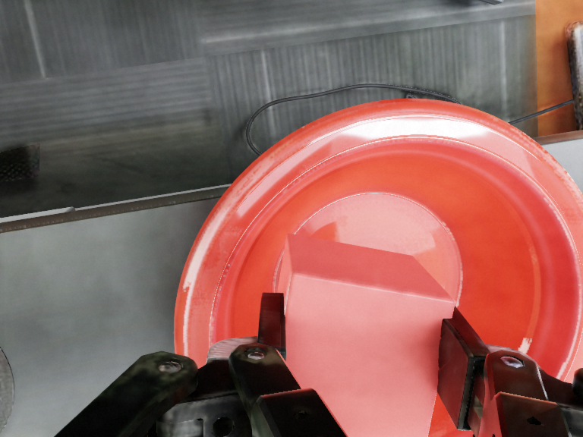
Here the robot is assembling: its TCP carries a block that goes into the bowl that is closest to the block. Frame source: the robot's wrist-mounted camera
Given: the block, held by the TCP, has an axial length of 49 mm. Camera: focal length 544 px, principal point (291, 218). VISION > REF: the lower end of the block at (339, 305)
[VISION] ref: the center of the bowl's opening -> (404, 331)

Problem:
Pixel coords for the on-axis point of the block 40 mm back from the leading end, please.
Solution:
(357, 348)

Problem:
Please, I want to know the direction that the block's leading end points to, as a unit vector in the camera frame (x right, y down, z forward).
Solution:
[-0.04, -0.16, 0.99]

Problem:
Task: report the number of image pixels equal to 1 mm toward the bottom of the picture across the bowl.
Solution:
2.4

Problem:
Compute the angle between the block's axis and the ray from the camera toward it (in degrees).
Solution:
19.7°

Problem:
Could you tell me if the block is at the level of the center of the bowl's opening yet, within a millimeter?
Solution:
No

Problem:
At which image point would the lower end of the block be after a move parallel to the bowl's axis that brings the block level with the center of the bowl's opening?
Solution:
(335, 297)

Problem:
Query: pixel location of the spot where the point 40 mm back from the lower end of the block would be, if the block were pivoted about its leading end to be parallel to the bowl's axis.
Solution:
(370, 357)

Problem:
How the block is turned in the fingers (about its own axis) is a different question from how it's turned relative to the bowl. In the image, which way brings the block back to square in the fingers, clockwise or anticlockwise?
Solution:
anticlockwise

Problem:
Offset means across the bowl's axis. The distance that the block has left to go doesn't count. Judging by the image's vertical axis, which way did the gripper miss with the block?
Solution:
Up

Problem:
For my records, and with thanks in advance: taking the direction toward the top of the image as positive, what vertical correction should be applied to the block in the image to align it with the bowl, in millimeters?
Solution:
-15.7 mm

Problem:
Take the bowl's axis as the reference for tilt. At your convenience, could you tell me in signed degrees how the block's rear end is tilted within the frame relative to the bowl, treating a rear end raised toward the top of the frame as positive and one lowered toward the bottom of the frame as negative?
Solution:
+4.3°

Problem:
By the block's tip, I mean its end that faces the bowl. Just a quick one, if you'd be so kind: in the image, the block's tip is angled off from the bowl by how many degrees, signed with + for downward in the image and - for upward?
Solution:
+4.3°

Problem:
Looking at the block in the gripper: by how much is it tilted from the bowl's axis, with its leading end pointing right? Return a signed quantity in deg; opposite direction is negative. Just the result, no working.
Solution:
5.6

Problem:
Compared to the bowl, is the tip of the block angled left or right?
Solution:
Right.
